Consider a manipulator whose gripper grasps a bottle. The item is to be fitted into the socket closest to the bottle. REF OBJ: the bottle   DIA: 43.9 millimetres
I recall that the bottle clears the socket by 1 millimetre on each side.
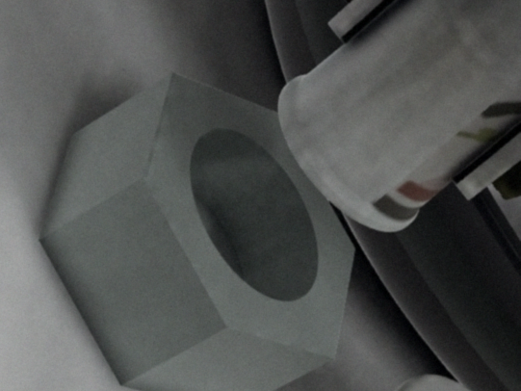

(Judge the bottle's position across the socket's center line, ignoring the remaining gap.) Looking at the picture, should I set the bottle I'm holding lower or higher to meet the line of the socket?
lower

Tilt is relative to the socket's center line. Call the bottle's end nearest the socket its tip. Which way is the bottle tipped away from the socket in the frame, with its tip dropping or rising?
dropping

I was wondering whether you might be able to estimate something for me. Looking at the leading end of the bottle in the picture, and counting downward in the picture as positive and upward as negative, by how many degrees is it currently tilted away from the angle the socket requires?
+9°

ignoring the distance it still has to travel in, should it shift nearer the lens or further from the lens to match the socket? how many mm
nearer the lens, 4.1 mm

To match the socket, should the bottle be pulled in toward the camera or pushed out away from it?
Pulled in
